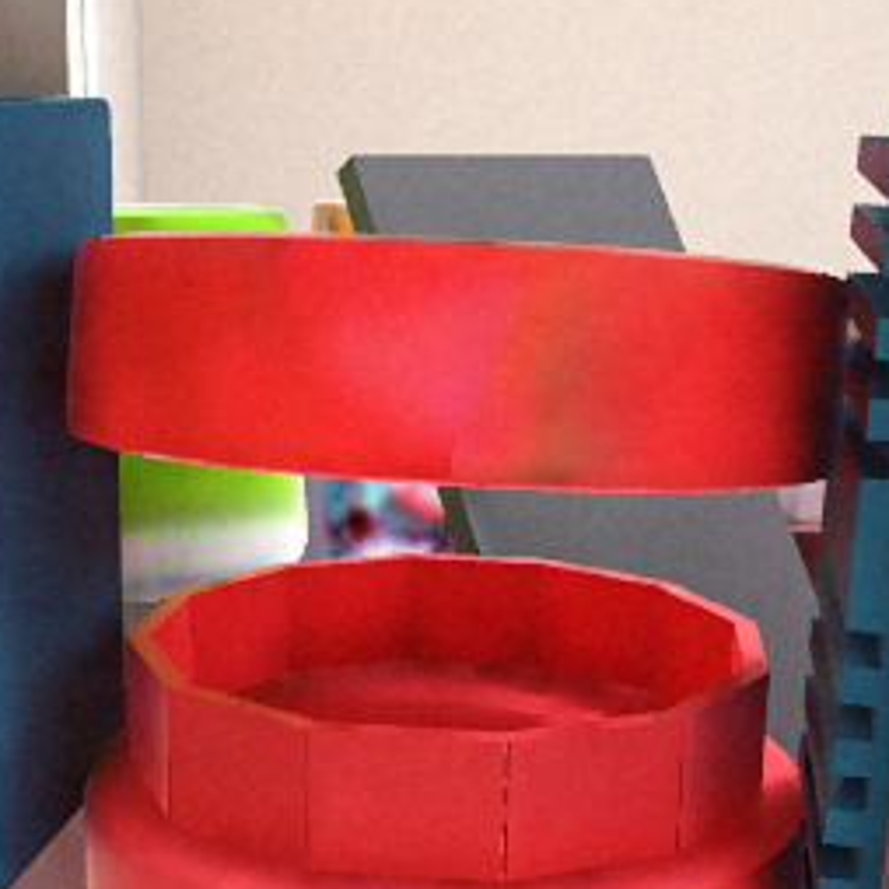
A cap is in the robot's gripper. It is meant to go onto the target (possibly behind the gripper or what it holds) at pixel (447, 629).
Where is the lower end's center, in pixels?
(447, 452)
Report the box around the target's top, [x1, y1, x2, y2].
[128, 553, 767, 740]
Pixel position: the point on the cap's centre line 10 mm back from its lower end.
(457, 292)
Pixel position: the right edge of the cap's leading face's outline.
(829, 473)
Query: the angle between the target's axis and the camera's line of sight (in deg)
73.4°
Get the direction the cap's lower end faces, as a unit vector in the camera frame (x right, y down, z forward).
[-0.05, 0.99, 0.11]
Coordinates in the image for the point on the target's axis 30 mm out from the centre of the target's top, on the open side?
(455, 160)
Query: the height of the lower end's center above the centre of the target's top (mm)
12.0 mm
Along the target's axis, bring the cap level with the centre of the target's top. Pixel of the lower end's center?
(444, 636)
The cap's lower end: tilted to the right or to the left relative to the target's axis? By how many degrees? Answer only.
Left, 2.2°
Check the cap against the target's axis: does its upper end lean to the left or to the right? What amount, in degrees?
Right, 2.2°
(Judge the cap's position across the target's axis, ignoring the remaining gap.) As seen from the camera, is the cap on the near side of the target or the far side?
near
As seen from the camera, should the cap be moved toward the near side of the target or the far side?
far
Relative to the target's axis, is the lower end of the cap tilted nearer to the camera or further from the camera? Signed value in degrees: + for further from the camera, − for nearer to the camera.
-6.0
